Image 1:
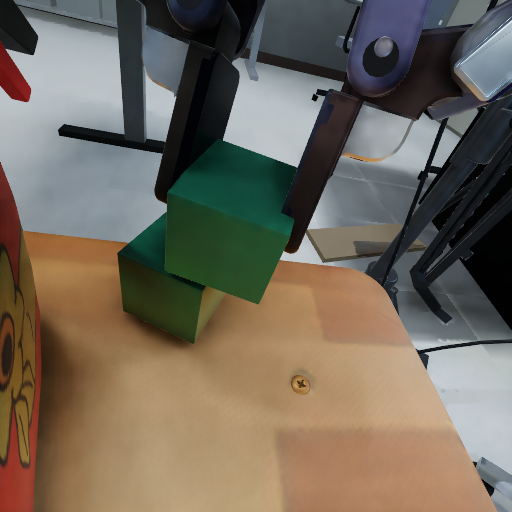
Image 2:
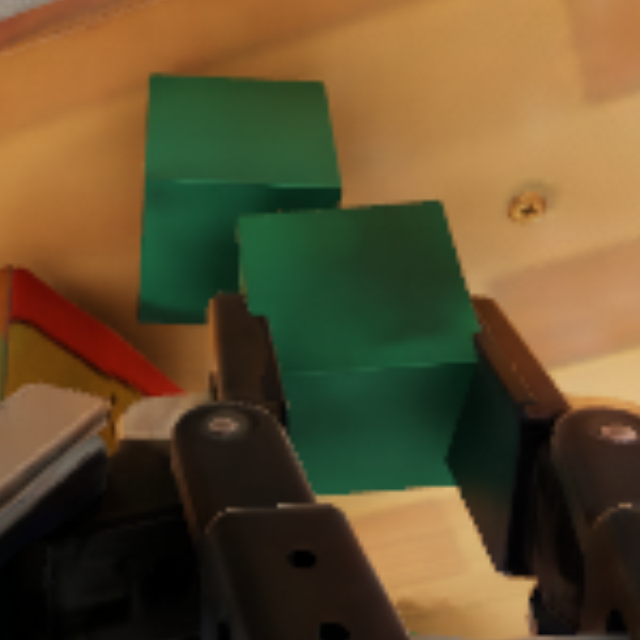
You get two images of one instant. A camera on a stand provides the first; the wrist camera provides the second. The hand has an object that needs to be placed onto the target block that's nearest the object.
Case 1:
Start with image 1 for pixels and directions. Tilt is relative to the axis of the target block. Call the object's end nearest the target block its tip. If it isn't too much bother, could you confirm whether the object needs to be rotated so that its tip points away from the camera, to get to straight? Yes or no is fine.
No
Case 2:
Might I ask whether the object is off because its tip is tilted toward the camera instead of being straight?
No
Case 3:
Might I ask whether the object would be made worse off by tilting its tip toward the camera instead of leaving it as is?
No
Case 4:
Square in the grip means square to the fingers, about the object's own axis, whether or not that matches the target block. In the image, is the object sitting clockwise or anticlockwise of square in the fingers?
anticlockwise
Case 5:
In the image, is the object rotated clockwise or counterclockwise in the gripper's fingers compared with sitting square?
counterclockwise
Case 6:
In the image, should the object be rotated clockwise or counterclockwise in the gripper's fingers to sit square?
clockwise
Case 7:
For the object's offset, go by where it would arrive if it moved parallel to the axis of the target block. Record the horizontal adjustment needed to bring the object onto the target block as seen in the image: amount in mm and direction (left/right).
14 mm left
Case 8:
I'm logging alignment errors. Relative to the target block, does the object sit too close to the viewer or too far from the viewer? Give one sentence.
It sits too close to the viewer.
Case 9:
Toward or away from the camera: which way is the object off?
Toward the camera
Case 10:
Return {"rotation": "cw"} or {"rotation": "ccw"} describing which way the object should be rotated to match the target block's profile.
{"rotation": "cw"}
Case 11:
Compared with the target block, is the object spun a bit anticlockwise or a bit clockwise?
anticlockwise
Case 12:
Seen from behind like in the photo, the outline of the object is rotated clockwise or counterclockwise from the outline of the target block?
counterclockwise
